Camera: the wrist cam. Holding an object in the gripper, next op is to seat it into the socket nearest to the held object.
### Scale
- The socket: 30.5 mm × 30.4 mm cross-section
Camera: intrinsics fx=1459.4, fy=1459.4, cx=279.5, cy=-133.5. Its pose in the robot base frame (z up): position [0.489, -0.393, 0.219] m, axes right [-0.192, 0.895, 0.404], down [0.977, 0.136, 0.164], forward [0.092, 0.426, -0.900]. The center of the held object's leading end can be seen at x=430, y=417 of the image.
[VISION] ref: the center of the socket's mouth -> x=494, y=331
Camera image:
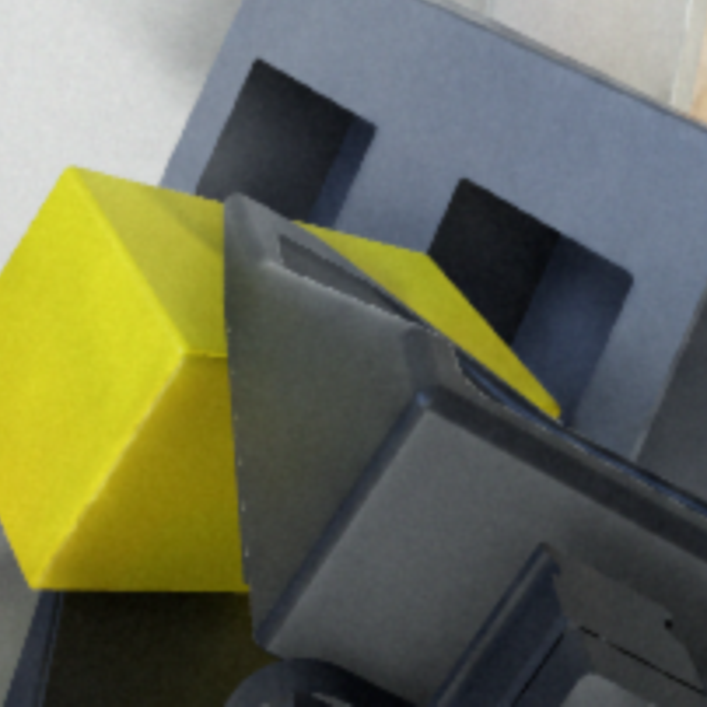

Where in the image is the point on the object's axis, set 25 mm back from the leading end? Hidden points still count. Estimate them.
x=292, y=399

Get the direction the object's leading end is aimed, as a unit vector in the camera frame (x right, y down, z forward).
[0.70, 0.32, 0.64]

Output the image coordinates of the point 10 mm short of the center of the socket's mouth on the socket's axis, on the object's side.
x=447, y=320

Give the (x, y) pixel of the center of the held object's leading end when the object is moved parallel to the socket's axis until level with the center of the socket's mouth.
x=450, y=420

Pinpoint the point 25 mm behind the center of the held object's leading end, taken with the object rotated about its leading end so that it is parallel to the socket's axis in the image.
x=296, y=395

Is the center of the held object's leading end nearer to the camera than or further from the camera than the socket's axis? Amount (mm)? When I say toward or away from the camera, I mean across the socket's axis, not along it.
further, 4.9 mm

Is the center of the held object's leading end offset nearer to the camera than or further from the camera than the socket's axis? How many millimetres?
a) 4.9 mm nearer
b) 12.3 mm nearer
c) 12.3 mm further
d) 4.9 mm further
d

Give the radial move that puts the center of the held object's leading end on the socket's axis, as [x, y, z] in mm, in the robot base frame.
[-12.2, 3.5, 0.4]

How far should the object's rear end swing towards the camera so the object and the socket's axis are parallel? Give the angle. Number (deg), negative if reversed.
+1

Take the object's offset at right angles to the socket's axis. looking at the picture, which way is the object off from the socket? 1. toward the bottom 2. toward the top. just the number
1

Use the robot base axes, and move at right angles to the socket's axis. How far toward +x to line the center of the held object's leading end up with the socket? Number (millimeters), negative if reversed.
-12.2

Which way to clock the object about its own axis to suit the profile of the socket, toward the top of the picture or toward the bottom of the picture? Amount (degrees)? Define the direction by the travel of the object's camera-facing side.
up, 13 deg

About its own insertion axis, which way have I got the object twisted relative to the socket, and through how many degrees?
Clockwise, through 13 degrees.

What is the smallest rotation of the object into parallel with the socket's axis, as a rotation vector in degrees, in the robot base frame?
[-1, 0, -2]
